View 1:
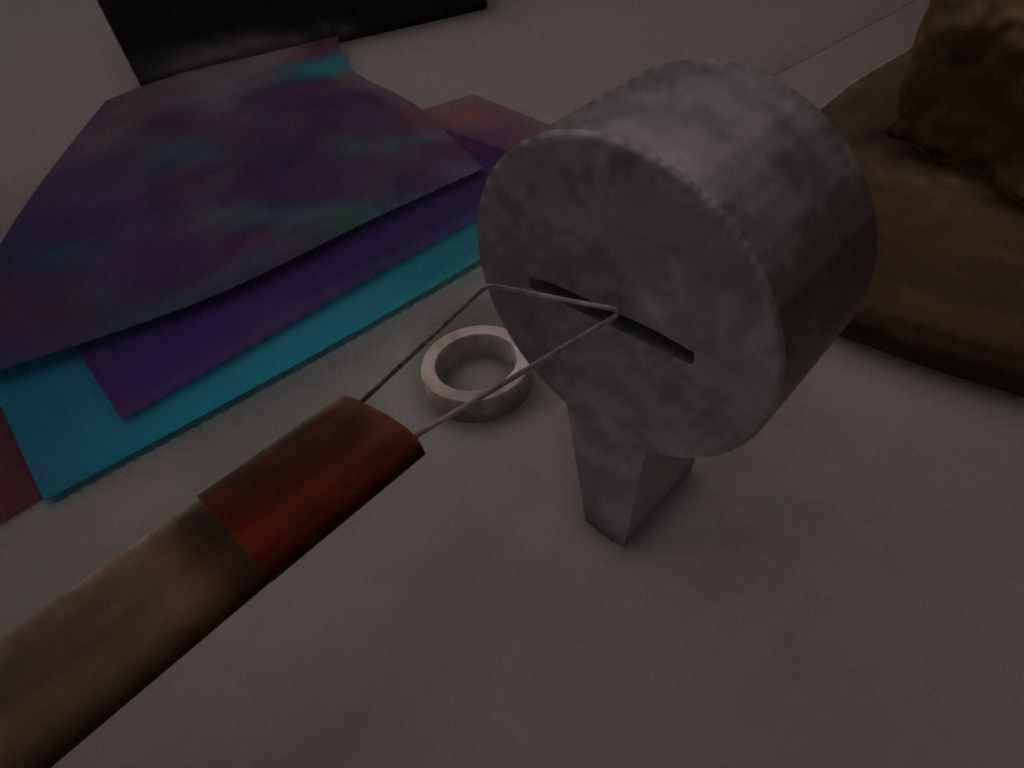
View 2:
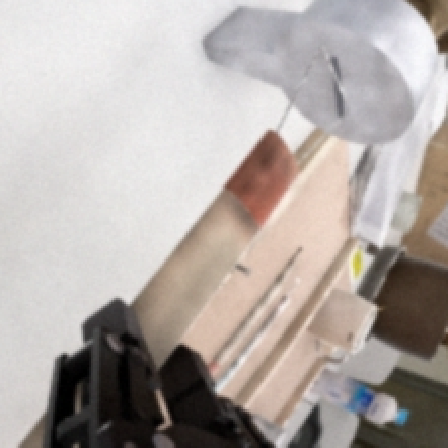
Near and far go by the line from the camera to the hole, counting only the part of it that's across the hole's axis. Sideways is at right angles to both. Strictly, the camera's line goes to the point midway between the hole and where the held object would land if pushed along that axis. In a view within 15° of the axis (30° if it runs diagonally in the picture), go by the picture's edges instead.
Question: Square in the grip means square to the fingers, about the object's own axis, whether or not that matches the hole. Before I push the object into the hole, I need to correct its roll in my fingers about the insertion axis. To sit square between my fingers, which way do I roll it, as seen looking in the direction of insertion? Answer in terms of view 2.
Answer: Counterclockwise
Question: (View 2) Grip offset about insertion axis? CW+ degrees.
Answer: +8°
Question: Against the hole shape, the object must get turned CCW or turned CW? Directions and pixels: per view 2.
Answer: CW
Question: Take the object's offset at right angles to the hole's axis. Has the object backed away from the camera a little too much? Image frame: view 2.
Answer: No
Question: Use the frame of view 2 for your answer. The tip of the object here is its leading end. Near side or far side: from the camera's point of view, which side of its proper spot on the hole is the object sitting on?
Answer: Near side
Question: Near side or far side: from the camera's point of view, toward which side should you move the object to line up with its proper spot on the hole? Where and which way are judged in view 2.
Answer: Far side
